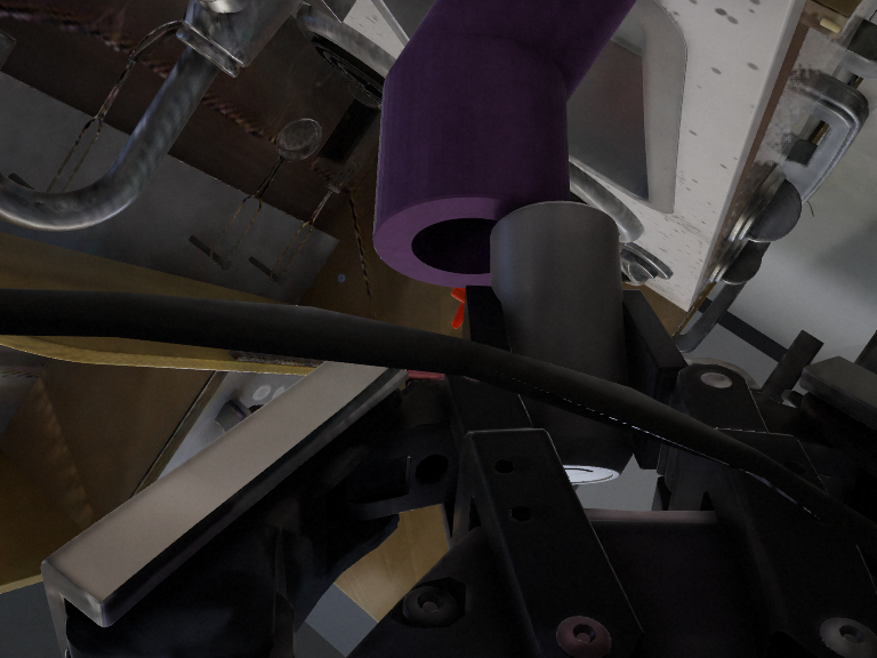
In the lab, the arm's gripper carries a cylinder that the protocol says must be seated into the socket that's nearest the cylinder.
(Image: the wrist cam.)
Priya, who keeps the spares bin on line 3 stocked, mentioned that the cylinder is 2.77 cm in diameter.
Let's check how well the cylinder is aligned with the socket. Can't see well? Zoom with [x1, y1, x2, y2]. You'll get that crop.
[270, 60, 720, 510]
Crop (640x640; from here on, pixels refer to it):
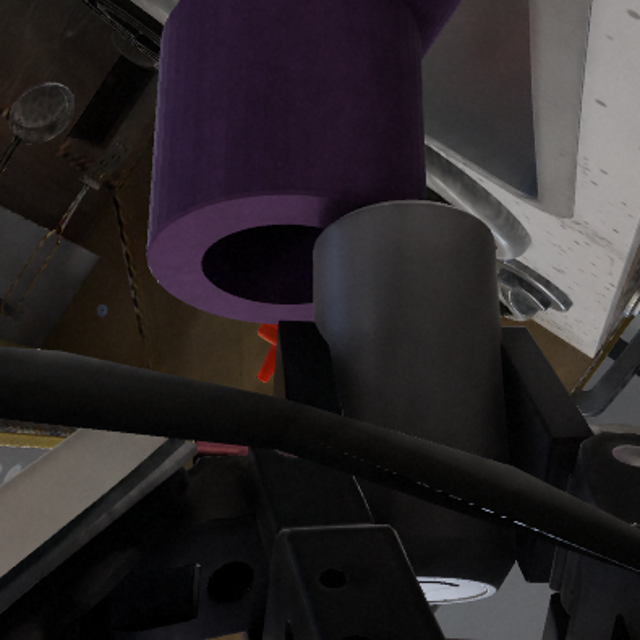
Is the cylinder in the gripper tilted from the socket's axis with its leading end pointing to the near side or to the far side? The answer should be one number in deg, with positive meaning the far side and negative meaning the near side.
-1
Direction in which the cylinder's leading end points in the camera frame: [0.02, -0.94, 0.35]
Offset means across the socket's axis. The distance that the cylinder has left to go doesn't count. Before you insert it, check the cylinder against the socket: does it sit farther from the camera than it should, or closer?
Closer
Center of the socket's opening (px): [286, 267]
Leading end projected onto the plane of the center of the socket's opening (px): [402, 231]
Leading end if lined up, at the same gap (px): [286, 274]
